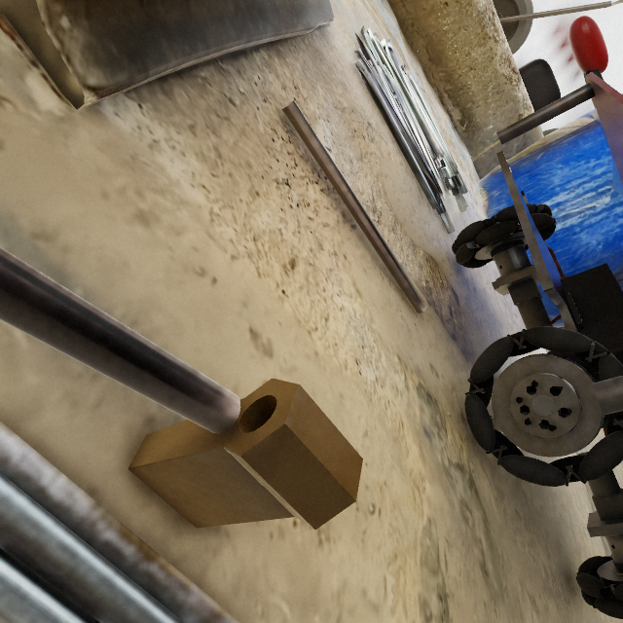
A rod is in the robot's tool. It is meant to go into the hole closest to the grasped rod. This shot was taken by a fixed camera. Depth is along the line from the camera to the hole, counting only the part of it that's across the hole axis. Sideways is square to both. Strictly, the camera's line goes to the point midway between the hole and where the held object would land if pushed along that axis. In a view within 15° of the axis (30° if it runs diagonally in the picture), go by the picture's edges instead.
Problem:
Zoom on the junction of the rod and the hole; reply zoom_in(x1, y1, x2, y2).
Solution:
zoom_in(70, 240, 280, 450)
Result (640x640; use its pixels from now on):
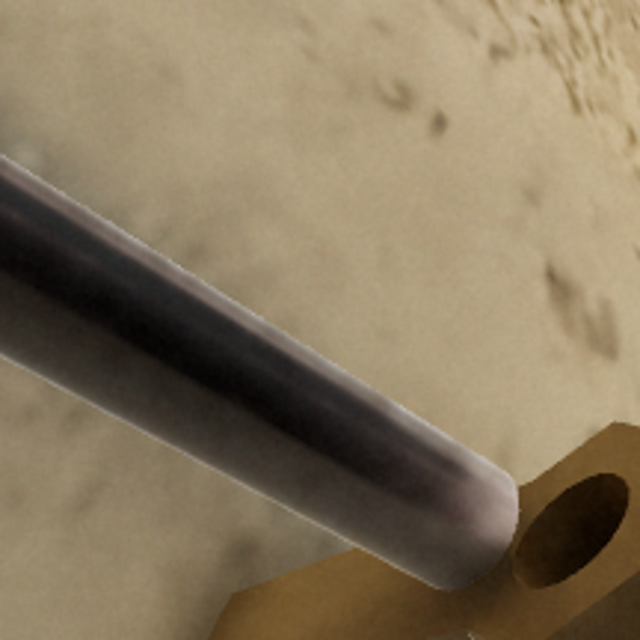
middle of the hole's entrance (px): (570,529)
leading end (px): (475,531)
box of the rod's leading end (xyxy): [427, 471, 525, 594]
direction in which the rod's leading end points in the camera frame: [0.58, 0.53, 0.62]
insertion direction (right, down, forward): [0.55, 0.73, 0.41]
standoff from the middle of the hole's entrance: 3 mm
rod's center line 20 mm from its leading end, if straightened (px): (334,387)
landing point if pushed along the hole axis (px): (498,554)

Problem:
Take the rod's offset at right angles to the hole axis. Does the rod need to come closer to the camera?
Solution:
Yes.

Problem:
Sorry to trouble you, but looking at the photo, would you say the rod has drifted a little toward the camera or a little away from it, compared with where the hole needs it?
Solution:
away

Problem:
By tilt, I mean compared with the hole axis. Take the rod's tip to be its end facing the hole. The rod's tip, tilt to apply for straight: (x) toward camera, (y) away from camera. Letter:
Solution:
x

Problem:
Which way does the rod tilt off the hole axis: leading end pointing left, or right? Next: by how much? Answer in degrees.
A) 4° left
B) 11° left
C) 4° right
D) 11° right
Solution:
D

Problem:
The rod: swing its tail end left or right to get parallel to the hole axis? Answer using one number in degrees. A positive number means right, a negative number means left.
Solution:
11
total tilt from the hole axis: 17°
